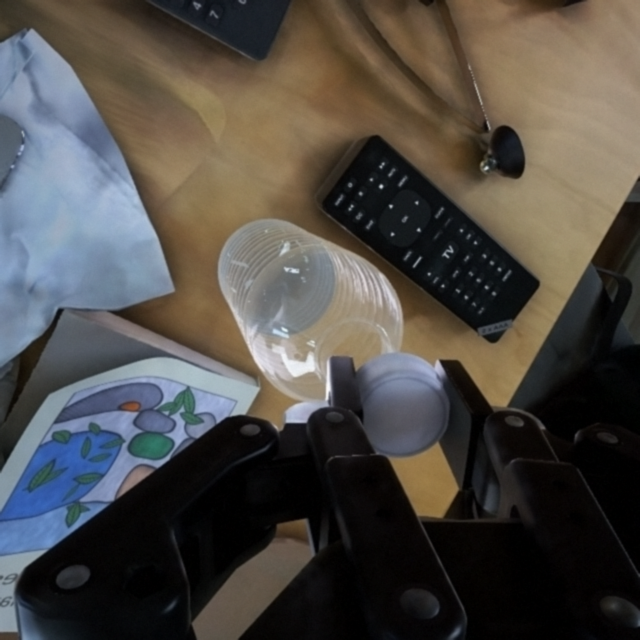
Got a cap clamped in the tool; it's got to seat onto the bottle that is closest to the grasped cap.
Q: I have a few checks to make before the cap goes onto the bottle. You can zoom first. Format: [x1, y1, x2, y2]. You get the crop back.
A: [270, 260, 470, 460]
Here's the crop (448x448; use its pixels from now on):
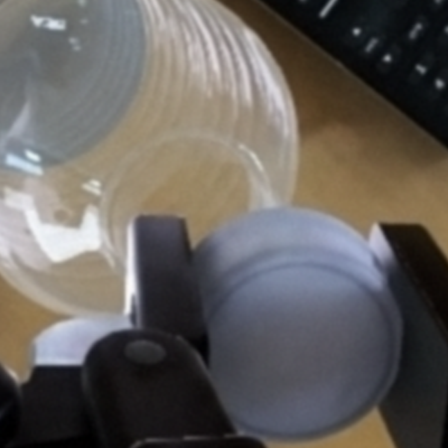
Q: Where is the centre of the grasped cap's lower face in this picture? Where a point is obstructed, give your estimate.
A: [279, 307]
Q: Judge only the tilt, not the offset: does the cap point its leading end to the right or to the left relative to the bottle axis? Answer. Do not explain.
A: right
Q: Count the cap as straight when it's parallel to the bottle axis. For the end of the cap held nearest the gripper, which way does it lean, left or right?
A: left
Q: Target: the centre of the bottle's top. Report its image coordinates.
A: [189, 218]
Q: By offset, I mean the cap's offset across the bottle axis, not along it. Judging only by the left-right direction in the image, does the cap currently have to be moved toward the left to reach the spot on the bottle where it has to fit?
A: Yes
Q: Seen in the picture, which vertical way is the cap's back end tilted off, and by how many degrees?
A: Down, 4°
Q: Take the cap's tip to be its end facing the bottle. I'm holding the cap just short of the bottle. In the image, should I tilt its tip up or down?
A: Down
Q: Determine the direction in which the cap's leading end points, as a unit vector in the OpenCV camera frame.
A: [-0.03, -0.32, 0.95]
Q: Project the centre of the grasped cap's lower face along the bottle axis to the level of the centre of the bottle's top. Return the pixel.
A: [204, 232]
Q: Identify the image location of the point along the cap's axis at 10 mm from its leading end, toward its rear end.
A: [291, 344]
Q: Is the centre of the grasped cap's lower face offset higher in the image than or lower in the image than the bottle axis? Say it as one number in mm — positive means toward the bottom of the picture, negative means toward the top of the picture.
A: 2
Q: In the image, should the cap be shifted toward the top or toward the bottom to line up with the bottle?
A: Toward the top
